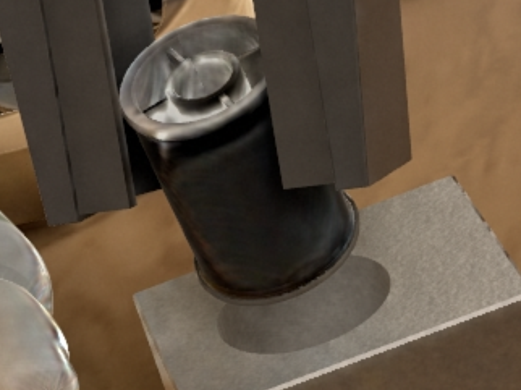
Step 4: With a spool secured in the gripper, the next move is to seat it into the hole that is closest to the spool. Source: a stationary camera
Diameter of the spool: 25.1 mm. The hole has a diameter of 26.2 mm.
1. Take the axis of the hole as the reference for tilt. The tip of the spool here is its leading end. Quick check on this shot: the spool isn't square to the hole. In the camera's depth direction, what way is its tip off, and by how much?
Away from the camera, 12°

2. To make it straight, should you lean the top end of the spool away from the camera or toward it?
away

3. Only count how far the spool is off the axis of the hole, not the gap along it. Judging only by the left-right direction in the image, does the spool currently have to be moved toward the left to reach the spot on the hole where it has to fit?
No

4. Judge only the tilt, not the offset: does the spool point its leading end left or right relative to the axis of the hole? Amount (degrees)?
right, 5°
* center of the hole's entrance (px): x=303, y=303
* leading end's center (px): x=277, y=243
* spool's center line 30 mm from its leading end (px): x=208, y=91
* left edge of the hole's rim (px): x=217, y=331
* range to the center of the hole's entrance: 50.3 cm
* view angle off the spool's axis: 51°
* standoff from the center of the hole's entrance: 10.8 mm
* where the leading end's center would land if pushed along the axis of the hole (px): x=297, y=306
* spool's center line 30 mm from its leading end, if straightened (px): x=218, y=63
